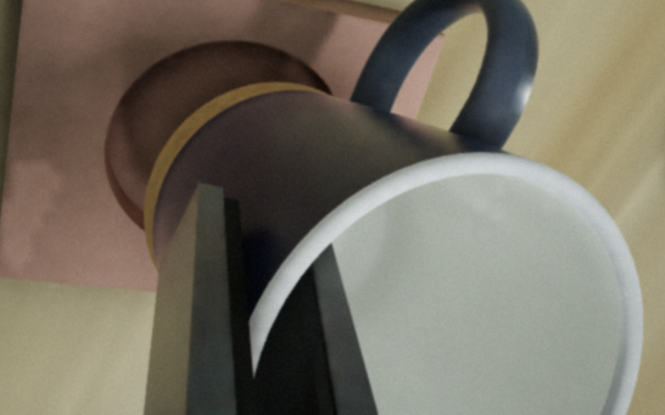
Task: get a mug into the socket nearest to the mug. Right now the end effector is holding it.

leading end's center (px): (271, 207)
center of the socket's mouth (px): (228, 155)
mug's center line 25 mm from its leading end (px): (299, 233)
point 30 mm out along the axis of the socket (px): (238, 205)
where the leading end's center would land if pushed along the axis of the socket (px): (262, 174)

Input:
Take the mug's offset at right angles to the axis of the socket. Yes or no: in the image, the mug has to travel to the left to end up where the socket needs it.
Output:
Yes

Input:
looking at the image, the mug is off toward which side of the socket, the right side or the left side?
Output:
the right side

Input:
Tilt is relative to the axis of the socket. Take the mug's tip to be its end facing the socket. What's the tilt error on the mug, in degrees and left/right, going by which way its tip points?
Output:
12° left

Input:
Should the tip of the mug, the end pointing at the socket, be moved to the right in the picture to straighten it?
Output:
Yes

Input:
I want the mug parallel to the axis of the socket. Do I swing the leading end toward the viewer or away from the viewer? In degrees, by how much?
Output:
12 degrees toward

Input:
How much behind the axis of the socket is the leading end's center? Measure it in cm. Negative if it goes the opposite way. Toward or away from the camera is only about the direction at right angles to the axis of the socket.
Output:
1.0

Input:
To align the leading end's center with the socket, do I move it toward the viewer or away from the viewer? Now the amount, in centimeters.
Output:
1.0 cm toward
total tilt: 17 degrees
